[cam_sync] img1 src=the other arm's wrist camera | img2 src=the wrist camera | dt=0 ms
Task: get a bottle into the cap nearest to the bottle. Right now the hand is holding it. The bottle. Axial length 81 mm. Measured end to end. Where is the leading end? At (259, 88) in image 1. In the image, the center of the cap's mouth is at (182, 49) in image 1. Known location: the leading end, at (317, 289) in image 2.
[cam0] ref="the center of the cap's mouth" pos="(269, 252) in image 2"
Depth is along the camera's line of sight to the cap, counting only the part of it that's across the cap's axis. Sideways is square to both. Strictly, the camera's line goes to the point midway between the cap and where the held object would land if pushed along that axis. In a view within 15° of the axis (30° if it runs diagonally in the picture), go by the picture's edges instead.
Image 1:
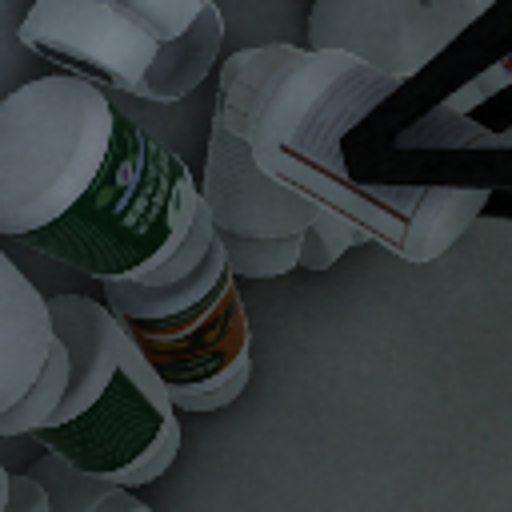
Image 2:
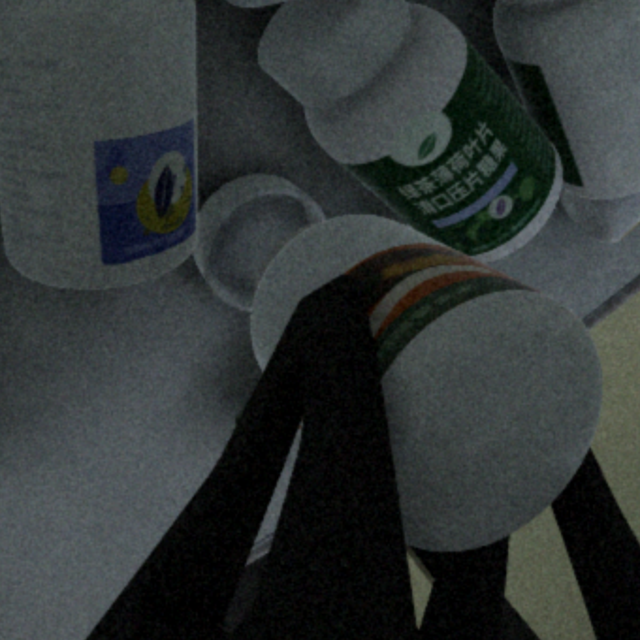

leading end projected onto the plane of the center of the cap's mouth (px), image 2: (268, 237)
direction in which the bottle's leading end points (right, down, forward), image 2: [-0.33, -0.27, 0.90]

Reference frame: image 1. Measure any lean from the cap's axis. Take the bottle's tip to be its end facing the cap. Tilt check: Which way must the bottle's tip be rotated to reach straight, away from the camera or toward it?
The tip must be rotated 6° away from the camera.

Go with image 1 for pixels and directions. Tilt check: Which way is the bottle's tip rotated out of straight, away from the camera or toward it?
The tip is rotated 6° toward the camera.
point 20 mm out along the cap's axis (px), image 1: (226, 63)
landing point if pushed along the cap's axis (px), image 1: (181, 62)

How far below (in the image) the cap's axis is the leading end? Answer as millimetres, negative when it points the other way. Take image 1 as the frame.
4
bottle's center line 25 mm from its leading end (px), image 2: (359, 323)

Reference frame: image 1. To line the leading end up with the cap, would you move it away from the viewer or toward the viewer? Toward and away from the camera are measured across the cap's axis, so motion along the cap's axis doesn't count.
toward

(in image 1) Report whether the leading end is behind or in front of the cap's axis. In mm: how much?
2 mm behind
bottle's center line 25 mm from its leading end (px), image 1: (319, 119)
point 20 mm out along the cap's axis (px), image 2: (296, 281)

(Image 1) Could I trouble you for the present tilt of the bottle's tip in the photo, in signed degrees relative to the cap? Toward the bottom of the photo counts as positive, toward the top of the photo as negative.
-7°
